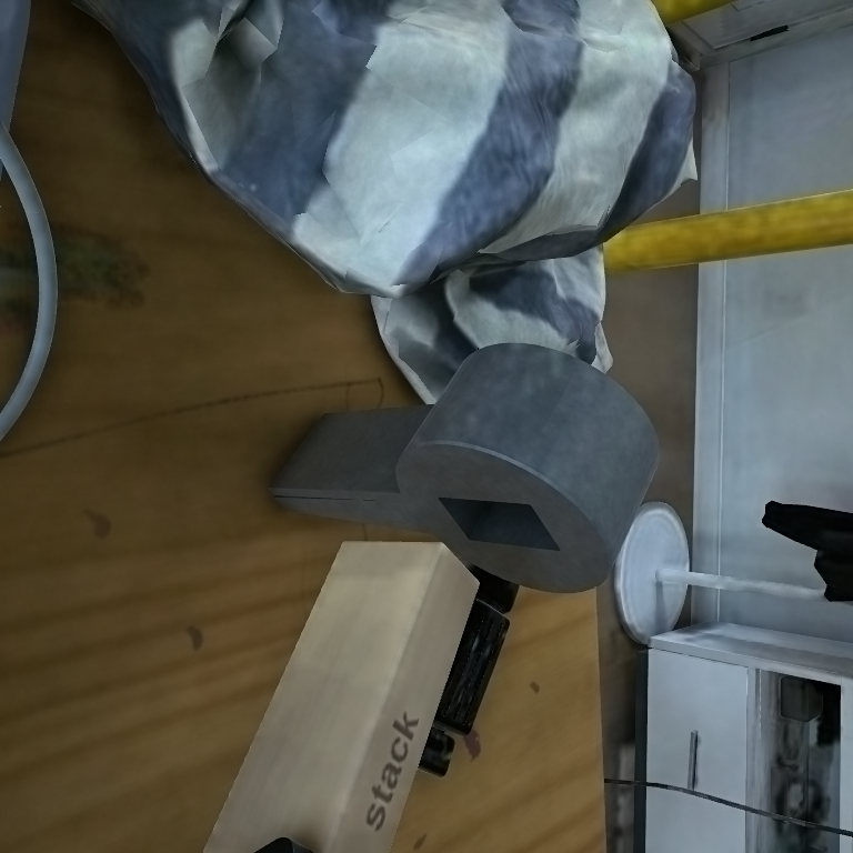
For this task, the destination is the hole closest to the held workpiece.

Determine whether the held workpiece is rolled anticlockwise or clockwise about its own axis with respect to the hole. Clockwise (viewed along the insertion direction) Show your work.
Across its leading end, its midline runs from (362, 559) to (463, 562)
Matched to the hole, that would run from (363, 559) to (462, 561)
So it's rolled about 2° clockwise
Final answer: Clockwise
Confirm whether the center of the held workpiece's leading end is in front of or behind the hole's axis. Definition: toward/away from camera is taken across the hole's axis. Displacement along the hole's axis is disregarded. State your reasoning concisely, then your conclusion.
Leading end at (410, 560), hole at (497, 523)
Gap along the axis ≈ 22.5 mm
Pushed straight in, it lands at (464, 470)
Its miss has a component of 29.0 px toward the viewer
Scale that way ≈ 2.28 px/mm
Offset = 29.0 / 2.28 = 12.7 mm
Final answer: In front
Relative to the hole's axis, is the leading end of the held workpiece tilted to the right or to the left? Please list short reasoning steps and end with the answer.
Leading end at (410, 560)
50 mm back along its center line: (300, 839)
If it were straight, that would be at (256, 816)
The difference has a component of 50.0 px to the right
At about 6.43 px/mm, that's 50.0 / 6.43 = 7.8 mm
Its rear end leans asin(7.8 / 50) = 9° that way, so its leading end points to the left
Final answer: Left
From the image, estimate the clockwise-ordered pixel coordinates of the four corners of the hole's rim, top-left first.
(437, 497), (530, 504), (561, 551), (469, 540)
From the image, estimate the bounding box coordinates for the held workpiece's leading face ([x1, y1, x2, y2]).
[342, 539, 481, 582]
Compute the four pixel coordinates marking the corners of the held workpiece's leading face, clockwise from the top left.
(342, 539), (443, 540), (481, 582), (382, 577)
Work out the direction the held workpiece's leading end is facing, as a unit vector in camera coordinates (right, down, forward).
[0.33, -0.78, 0.53]
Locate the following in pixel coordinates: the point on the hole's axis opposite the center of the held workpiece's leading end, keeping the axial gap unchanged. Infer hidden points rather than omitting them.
(448, 611)
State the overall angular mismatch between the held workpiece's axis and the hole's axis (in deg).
9
